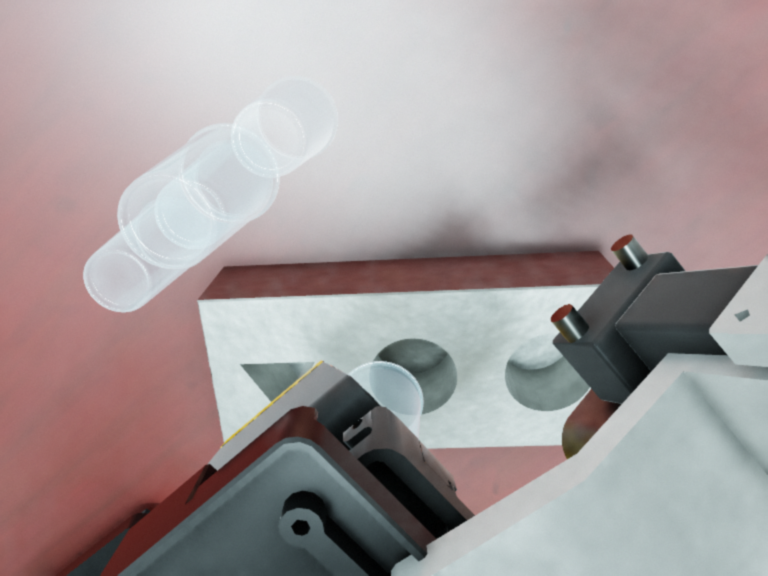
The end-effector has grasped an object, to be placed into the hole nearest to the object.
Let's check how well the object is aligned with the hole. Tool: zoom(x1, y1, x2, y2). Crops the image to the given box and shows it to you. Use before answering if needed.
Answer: zoom(250, 230, 530, 510)
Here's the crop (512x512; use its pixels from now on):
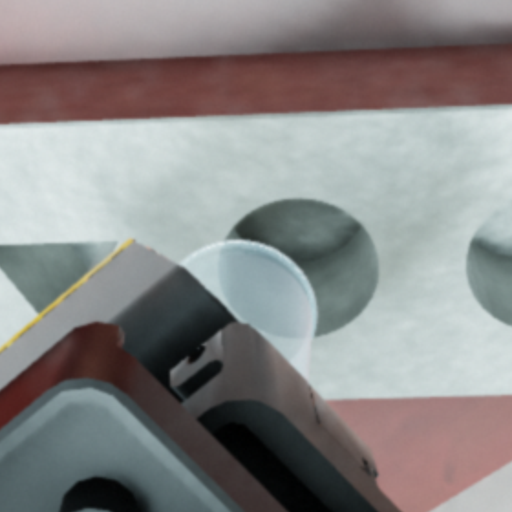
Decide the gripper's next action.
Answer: Swing the object's rear end 8.2 deg away from the viewer, pivoting on its leading end. Move the object 1.23 cm to the right and 0.11 cm toward the viewer. Then guide it straight in.
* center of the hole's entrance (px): (298, 270)
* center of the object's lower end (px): (237, 313)
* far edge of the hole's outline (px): (295, 338)
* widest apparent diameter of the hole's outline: 161 px
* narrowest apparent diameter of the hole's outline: 139 px
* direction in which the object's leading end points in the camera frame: [0.03, -0.24, 0.97]
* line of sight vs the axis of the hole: 30.6 deg
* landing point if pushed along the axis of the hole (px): (240, 272)
